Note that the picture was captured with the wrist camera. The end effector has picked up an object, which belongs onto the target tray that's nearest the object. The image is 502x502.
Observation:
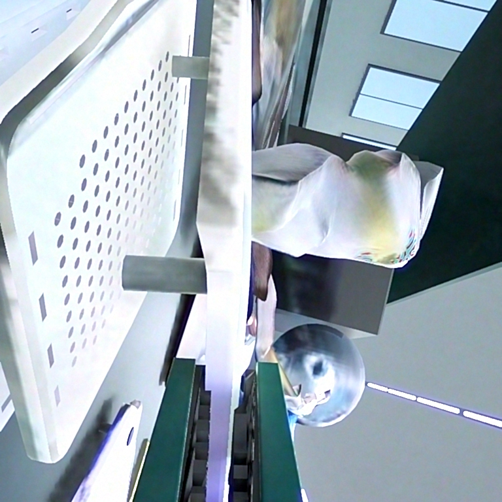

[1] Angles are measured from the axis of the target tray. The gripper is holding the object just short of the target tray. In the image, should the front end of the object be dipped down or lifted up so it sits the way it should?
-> up
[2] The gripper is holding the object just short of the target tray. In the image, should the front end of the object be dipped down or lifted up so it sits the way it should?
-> up
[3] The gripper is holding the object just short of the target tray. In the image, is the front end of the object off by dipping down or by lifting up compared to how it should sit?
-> down
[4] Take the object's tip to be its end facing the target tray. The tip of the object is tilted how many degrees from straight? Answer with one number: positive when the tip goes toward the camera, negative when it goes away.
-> +5.8°
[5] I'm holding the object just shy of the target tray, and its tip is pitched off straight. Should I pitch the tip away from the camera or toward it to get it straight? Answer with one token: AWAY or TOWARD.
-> AWAY
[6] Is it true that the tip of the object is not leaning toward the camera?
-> No
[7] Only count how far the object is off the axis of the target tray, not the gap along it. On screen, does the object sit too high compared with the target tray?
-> No
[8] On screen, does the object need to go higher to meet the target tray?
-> Yes
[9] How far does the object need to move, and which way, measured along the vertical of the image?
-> 16.2 mm toward the top
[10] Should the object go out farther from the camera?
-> Yes
